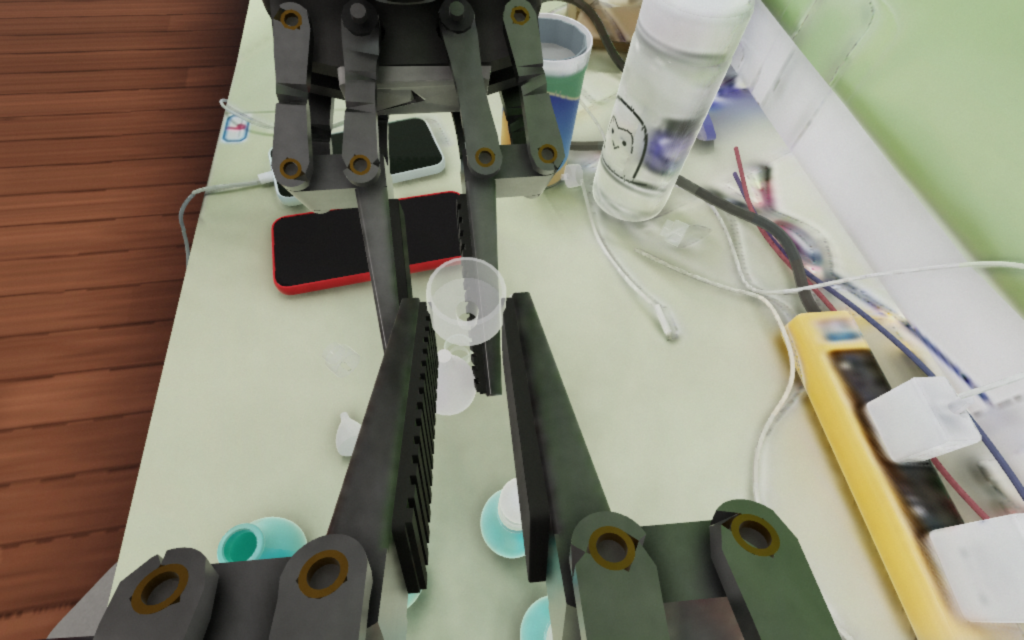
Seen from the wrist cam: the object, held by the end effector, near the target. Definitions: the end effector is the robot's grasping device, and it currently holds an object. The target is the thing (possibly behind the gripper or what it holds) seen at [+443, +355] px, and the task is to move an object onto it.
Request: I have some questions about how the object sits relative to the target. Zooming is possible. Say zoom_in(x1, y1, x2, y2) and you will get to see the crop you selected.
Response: zoom_in(390, 250, 540, 400)
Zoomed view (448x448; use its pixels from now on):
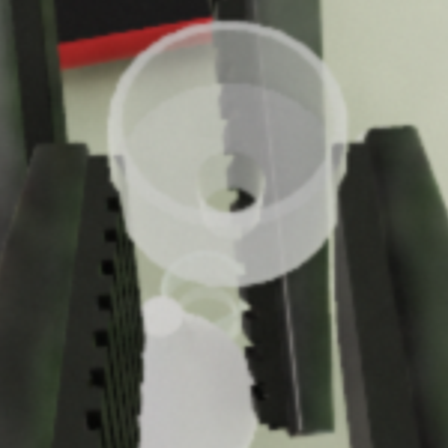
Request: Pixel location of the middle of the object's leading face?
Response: (230, 212)
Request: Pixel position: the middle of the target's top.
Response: (161, 316)
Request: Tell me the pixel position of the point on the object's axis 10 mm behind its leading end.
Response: (229, 160)
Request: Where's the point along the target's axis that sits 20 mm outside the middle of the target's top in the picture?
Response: (147, 216)
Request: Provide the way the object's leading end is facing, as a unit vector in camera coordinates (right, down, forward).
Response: [-0.07, 0.45, 0.89]
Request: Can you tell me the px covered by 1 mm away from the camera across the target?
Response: 8.7
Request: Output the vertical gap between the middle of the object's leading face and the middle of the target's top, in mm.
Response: 20.9
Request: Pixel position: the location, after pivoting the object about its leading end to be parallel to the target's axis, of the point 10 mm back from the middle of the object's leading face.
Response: (228, 151)
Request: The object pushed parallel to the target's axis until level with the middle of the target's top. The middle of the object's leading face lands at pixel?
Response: (234, 317)
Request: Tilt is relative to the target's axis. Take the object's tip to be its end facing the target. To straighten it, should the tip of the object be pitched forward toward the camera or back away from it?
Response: The tip should be pitched forward toward the camera.
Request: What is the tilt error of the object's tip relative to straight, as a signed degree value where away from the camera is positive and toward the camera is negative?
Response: +5°
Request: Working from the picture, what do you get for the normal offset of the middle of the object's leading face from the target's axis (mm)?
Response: 7.5
